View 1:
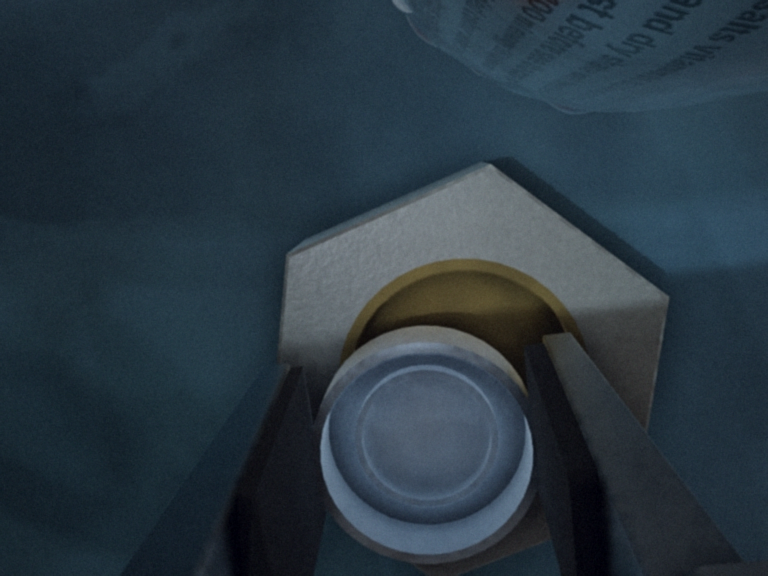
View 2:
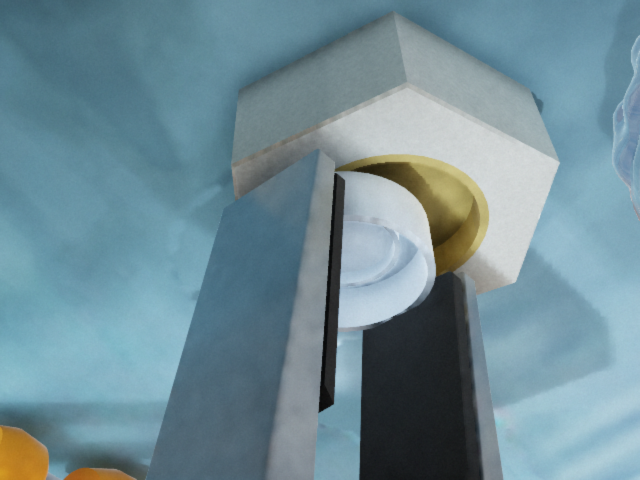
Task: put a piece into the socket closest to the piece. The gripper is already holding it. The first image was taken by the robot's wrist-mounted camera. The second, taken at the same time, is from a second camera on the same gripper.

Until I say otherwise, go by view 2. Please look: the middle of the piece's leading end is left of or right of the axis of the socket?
left
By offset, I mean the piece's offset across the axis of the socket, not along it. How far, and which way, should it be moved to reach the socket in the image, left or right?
9.2 mm right
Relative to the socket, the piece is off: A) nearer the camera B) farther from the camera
A
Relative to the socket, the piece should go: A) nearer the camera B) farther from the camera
B
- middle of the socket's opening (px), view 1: x=463, y=383
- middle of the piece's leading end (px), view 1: x=426, y=428
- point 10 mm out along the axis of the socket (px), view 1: x=466, y=401
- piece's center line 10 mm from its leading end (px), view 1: x=426, y=450
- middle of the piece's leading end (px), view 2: x=342, y=232
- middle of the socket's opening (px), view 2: x=388, y=231
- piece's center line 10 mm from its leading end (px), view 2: x=343, y=270
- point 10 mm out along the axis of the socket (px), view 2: x=393, y=269
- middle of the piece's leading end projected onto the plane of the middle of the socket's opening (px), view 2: x=342, y=229
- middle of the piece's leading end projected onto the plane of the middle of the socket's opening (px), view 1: x=426, y=426
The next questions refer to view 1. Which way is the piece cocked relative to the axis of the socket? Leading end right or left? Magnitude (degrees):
right, 1 degree
